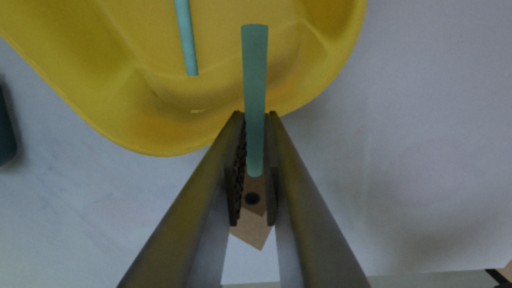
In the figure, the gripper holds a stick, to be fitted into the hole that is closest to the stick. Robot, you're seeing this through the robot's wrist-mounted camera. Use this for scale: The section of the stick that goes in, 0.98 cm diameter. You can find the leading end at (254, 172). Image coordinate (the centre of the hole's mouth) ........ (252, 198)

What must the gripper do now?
Shift the stick 2 mm to the left and 9 mm further from the camera. Then guide it straight in.
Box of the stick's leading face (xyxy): [247, 167, 262, 177]
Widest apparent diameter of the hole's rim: 14 px
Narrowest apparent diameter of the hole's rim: 11 px
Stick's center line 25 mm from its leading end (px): (254, 136)
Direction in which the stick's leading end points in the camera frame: [0.00, 0.87, 0.49]
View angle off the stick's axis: 50.4 degrees
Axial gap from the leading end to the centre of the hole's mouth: 32 mm
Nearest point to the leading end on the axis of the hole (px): (252, 163)
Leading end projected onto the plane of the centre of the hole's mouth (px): (254, 208)
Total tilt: 2.1 degrees
